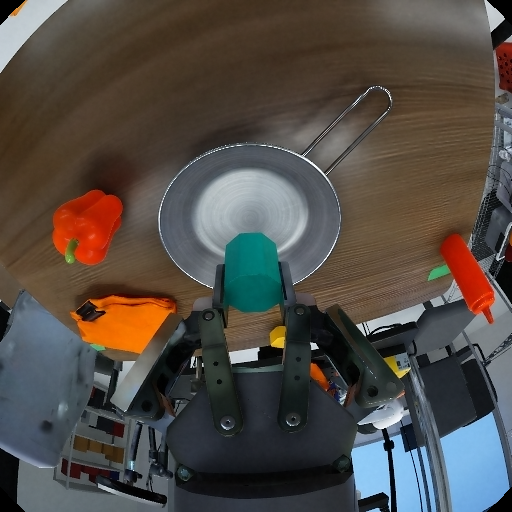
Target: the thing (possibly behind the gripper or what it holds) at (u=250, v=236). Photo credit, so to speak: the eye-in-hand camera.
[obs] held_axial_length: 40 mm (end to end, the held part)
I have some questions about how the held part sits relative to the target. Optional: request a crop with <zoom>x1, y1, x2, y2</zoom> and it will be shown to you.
<zoom>120, 60, 430, 370</zoom>
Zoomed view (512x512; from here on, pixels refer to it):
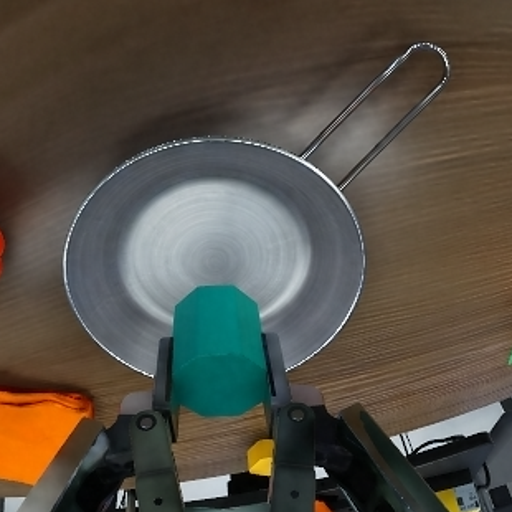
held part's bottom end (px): (216, 318)
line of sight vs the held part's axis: 41°
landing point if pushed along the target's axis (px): (216, 311)
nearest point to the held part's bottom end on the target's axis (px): (215, 297)
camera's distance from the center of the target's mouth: 17.3 cm
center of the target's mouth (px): (215, 290)
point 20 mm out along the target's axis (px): (216, 320)
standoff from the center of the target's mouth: 5 mm

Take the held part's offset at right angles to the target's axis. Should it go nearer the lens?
Yes

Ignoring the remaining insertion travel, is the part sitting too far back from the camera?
Yes.
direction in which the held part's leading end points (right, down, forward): [-0.04, -0.67, 0.75]
